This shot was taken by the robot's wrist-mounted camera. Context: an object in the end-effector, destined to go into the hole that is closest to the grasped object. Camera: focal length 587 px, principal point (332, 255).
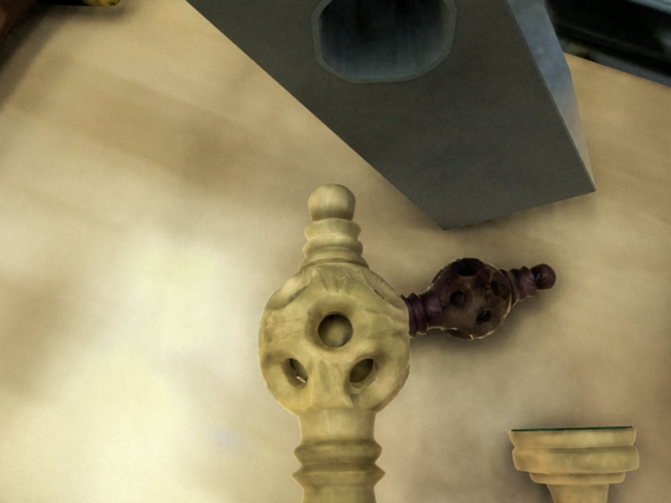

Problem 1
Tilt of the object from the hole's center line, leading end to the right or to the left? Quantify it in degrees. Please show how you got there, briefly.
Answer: Leading end at (331, 187)
30 mm back along its center line: (338, 375)
If it were straight, that would be at (335, 375)
The difference has a component of 2.6 px to the right
At about 7.14 px/mm, that's 2.6 / 7.14 = 0.4 mm
Its back end leans asin(0.4 / 30) = 1° that way, so its leading end points to the left
So: 1 degree left
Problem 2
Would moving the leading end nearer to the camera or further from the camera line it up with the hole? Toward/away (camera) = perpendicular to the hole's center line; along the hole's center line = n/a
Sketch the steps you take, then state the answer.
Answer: Leading end at (331, 187), hole at (383, 35)
Gap along the axis ≈ 28.9 mm
Pushed straight in, it lands at (328, 45)
Its miss has a component of 6.9 px further from the camera
Scale that way ≈ 4.09 px/mm
Offset = 6.9 / 4.09 = 1.7 mm
So: Nearer
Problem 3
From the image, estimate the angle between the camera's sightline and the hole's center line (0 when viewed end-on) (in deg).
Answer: 47
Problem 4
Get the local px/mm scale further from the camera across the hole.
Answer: 4.2
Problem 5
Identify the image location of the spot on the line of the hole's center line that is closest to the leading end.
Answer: (392, 179)
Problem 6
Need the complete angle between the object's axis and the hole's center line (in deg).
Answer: 1
